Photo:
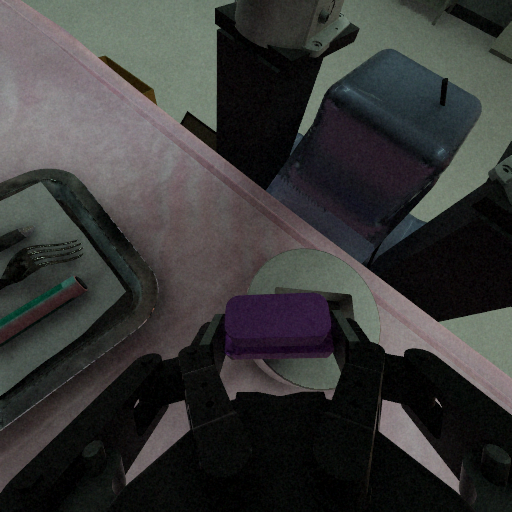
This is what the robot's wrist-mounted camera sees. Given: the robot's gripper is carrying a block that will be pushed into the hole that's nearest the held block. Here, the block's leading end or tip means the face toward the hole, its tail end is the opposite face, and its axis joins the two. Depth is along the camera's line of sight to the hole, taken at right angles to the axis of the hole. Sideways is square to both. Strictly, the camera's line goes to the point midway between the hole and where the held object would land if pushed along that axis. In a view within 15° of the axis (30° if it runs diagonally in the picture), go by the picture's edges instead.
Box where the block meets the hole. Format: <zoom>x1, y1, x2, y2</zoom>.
<zoom>80, 190, 390, 500</zoom>
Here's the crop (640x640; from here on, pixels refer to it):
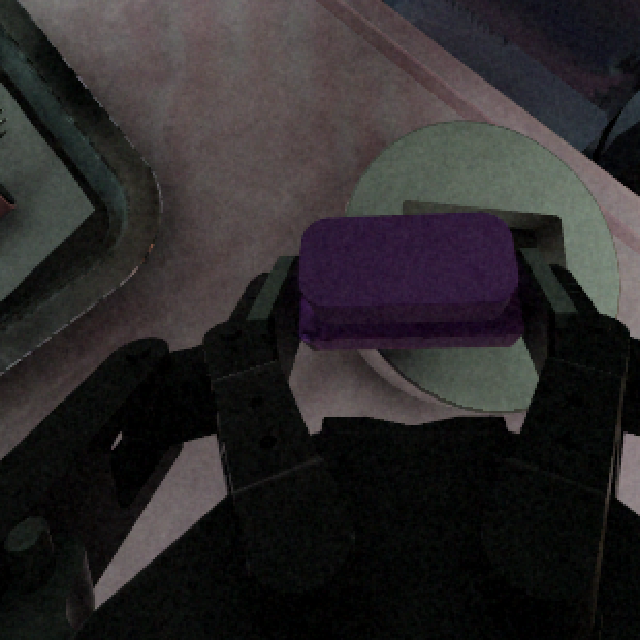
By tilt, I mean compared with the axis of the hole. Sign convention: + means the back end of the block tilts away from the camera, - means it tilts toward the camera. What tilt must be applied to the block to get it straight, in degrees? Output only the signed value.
+8.5
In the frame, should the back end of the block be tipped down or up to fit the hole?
down
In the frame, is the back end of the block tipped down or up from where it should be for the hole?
up
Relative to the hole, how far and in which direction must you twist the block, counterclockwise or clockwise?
Twist it 3.1° clockwise.
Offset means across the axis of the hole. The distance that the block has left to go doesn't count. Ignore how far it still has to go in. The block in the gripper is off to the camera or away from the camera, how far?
To the camera, 39.5 mm.
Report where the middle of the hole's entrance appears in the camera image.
[484, 249]
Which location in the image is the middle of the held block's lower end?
[408, 296]
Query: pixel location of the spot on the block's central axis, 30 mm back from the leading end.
[406, 267]
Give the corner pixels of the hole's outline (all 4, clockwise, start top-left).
[402, 199], [560, 215], [570, 301], [400, 287]
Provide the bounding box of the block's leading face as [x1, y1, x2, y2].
[308, 246, 515, 350]
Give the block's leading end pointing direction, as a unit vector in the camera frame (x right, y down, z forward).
[0.09, 0.53, 0.84]
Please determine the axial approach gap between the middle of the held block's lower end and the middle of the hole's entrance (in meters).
0.0163 m
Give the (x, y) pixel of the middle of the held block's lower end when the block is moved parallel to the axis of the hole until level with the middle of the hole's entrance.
[397, 302]
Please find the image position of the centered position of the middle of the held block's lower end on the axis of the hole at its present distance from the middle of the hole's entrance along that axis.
[502, 239]
